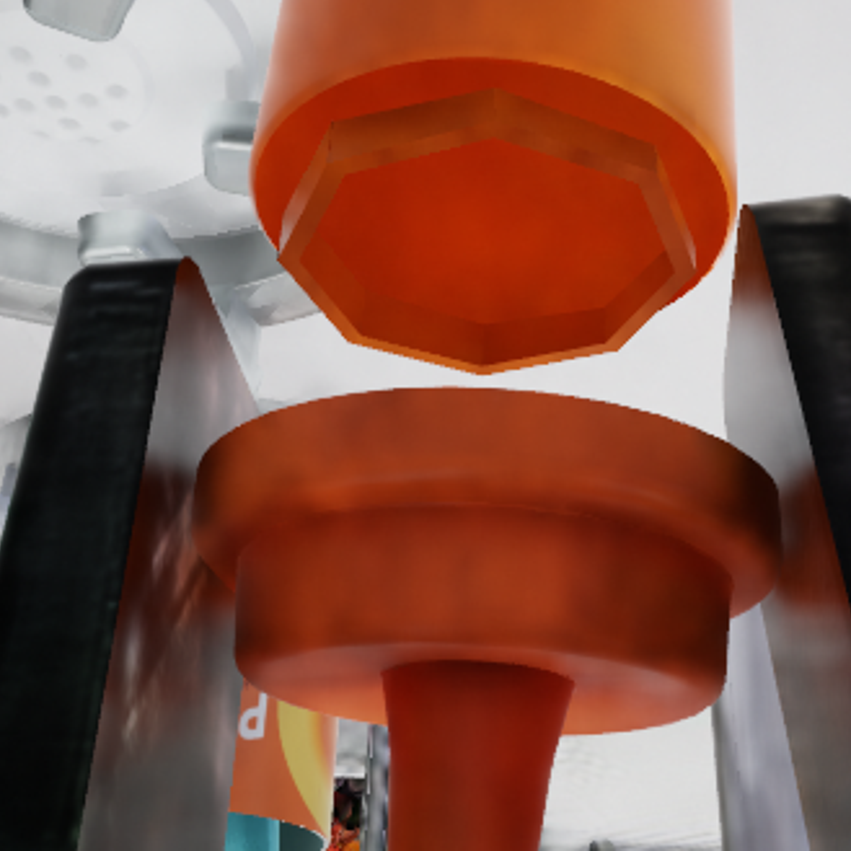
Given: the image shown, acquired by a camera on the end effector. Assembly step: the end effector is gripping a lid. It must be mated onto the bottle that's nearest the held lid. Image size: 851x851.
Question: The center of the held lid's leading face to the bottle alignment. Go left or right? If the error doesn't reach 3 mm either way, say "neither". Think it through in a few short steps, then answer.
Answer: Leading end at (486, 498), bottle at (485, 268)
Gap along the axis ≈ 19.1 mm
Pushed straight on, it lands at (490, 249)
Its miss has a component of 4.8 px right
Scale that way ≈ 14.27 px/mm
Offset = 4.8 / 14.27 = 0.3 mm
Final answer: neither

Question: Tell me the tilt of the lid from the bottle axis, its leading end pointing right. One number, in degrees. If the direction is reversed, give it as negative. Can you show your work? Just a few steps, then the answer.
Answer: Leading end at (486, 498)
10 mm back along its center line: (483, 660)
If it were straight, that would be at (484, 655)
The difference has a component of 0.8 px left
At about 17.37 px/mm, that's 0.8 / 17.37 = 0.0 mm
Its tail end leans asin(0.0 / 10) = 0° that way
Final answer: 0

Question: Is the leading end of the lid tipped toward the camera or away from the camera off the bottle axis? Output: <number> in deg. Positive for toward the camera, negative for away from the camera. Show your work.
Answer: If it were straight, the lid would be seen about 64° from end-on
It's seen about 69° from end-on
Its tail end leans 69 - 64 = 5° away from the camera, so its leading end points toward the camera
Final answer: 5

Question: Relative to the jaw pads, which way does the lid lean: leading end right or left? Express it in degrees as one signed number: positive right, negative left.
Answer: 4

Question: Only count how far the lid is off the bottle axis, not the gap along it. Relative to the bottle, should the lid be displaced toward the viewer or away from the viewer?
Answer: Away from the viewer

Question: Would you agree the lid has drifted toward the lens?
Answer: Yes
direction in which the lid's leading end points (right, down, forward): [0.03, -0.90, 0.44]
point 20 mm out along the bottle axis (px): (480, 526)
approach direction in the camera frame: [0.02, -0.85, 0.52]
